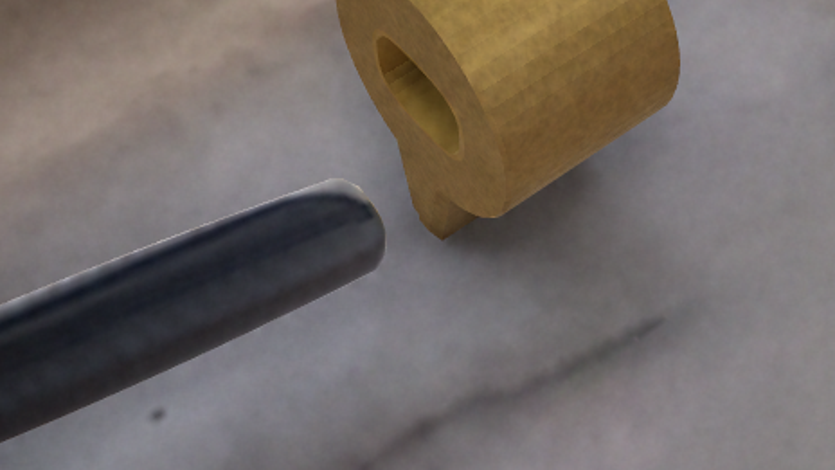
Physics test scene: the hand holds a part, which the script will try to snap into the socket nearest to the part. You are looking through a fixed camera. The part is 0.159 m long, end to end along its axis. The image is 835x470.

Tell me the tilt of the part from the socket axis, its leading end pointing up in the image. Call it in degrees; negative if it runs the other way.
-9

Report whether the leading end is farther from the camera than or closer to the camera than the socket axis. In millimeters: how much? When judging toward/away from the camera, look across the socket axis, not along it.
closer, 3.5 mm

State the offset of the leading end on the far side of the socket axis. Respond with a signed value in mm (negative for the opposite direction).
-3.5
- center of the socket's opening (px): [417, 95]
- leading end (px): [376, 214]
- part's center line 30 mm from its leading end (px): [139, 315]
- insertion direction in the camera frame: [0.79, -0.51, 0.34]
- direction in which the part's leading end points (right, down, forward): [0.86, -0.37, 0.35]

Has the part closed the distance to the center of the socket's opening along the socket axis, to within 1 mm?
no
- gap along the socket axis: 13.8 mm
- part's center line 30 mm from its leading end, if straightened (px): [159, 353]
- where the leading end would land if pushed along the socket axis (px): [466, 156]
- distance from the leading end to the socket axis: 10.5 mm
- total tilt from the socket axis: 9°
